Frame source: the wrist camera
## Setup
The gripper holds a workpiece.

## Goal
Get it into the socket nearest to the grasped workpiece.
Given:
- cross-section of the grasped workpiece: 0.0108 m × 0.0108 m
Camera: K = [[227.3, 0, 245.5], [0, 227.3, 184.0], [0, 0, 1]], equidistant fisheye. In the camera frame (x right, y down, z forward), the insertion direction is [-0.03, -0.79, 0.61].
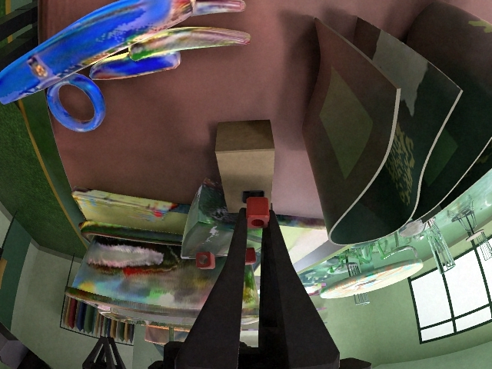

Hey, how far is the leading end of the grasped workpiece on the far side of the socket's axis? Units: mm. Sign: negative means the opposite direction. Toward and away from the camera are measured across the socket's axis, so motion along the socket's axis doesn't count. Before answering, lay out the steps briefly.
Leading end at x=257, y=203, socket at x=253, y=197
Gap along the axis ≈ 4.8 mm
Pushed straight in, it lands at x=256, y=195
Its miss has a component of 1.8 px closer to the camera
Scale that way ≈ 1.08 px/mm
Offset = 1.8 / 1.08 = 1.7 mm
=> -1.7
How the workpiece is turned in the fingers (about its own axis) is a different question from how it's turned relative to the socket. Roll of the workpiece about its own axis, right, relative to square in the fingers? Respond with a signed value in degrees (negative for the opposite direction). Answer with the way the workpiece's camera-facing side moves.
-6
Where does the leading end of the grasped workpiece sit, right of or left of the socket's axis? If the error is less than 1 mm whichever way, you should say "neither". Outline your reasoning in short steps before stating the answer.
Leading end at x=257, y=203, socket at x=253, y=197
Gap along the axis ≈ 4.8 mm
Pushed straight in, it lands at x=256, y=195
Its miss has a component of 3.8 px right
Scale that way ≈ 1.91 px/mm
Offset = 3.8 / 1.91 = 2.0 mm
=> right
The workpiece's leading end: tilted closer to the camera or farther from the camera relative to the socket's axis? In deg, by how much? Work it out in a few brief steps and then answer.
Leading end at x=257, y=203
10 mm back along its center line: x=257, y=219
If it were straight, that would be at x=258, y=220
The difference has a component of 0.9 px closer to the camera
At about 0.98 px/mm, that's 0.9 / 0.98 = 0.9 mm
Its rear end leans asin(0.9 / 10) = 5° that way, so its leading end points farther from the camera
=> farther, 5°
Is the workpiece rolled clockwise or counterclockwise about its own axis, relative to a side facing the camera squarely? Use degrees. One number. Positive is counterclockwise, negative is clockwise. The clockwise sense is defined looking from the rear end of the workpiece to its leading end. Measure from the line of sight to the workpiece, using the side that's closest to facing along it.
-3
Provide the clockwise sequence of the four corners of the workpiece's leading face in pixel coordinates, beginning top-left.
x=246, y=196, x=268, y=196, x=267, y=209, x=246, y=209
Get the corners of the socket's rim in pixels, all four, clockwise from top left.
x=241, y=191, x=264, y=190, x=263, y=202, x=242, y=203
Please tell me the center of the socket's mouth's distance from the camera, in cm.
12.0 cm
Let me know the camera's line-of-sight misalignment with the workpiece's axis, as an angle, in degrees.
52°
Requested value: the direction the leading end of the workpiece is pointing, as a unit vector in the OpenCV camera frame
[0.02, -0.74, 0.67]
